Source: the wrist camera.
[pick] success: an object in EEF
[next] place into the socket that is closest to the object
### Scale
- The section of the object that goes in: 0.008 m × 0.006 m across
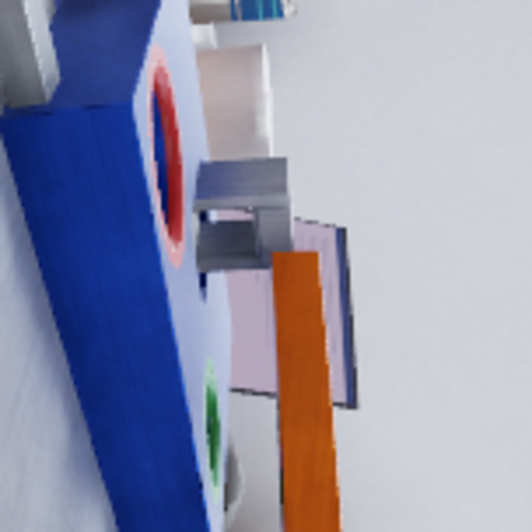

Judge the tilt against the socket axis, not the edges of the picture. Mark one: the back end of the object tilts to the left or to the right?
right
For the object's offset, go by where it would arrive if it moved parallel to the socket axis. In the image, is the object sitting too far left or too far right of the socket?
Right
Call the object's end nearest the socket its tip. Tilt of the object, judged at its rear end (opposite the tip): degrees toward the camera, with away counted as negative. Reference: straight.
-18°
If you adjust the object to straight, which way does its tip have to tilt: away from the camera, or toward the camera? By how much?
Away from the camera, 18 degrees
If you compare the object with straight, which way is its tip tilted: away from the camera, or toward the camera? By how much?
Toward the camera, 18 degrees
